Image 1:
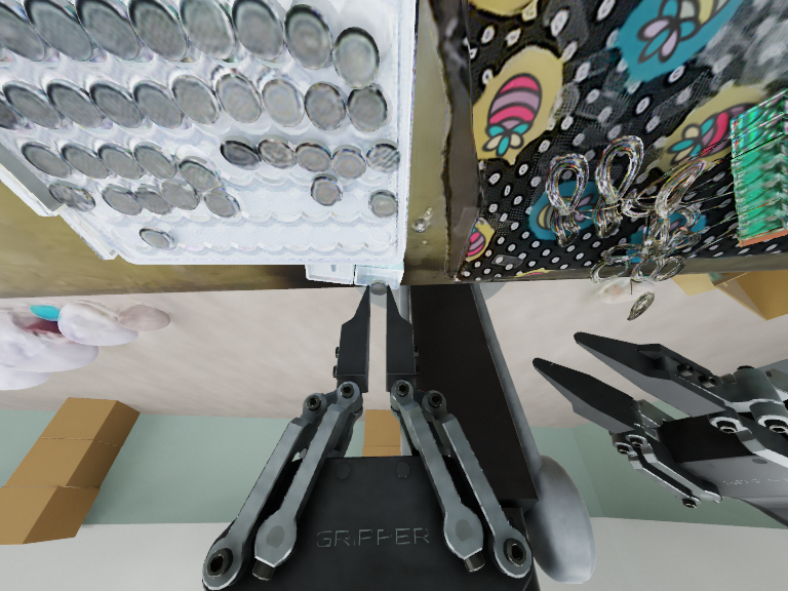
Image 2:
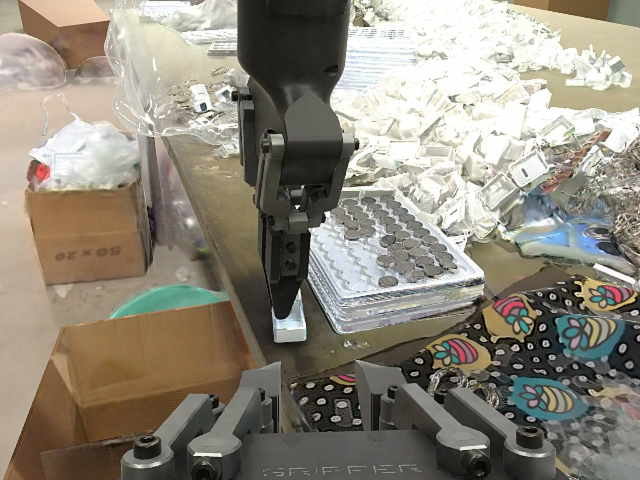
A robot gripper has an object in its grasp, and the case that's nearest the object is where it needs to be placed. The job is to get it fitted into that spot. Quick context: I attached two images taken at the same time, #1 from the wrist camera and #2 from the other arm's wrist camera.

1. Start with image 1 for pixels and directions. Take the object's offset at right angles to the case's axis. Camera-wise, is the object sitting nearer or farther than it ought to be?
farther

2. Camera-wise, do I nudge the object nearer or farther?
nearer

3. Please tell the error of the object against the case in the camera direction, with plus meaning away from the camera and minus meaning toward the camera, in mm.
+3.9 mm
